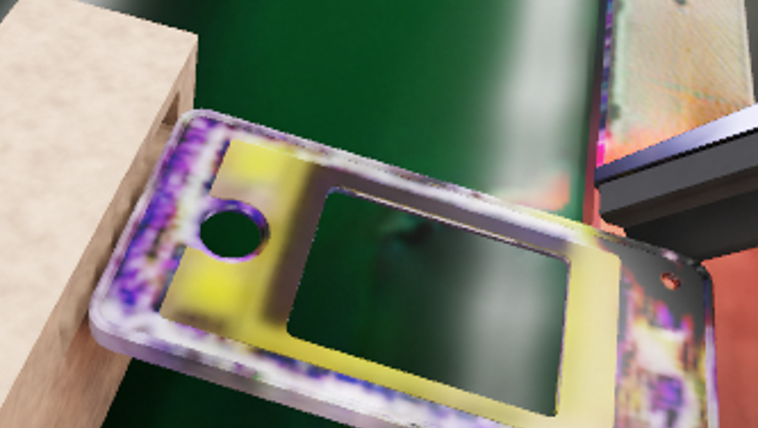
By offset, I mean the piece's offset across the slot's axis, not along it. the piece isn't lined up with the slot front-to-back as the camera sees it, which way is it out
forward, toward the camera
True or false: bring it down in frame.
True
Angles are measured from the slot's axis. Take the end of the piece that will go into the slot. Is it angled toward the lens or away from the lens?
Toward the lens
